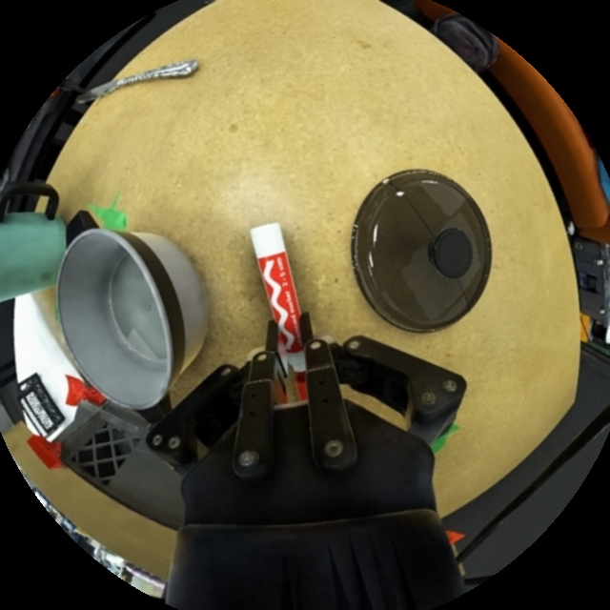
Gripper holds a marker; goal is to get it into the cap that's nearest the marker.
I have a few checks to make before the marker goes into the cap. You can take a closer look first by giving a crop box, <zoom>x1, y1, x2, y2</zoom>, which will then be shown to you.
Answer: <zoom>250, 330, 350, 430</zoom>
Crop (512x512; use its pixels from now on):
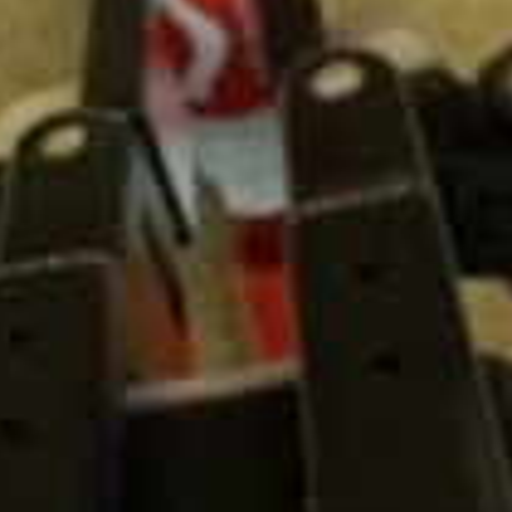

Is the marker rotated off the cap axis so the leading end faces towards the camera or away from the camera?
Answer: Away
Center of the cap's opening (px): (285, 240)
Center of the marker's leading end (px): (282, 244)
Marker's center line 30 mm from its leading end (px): (232, 66)
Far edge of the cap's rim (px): (279, 218)
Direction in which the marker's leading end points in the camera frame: [0.22, 0.92, 0.31]
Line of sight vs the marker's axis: 54.4 deg

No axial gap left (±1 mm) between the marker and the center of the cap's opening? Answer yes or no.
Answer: Yes
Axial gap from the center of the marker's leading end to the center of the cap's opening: 1 mm
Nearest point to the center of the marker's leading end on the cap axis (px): (284, 238)
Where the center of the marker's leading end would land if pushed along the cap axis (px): (283, 247)
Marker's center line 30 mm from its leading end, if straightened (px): (232, 58)
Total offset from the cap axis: 2 mm
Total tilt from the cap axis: 4.4 deg
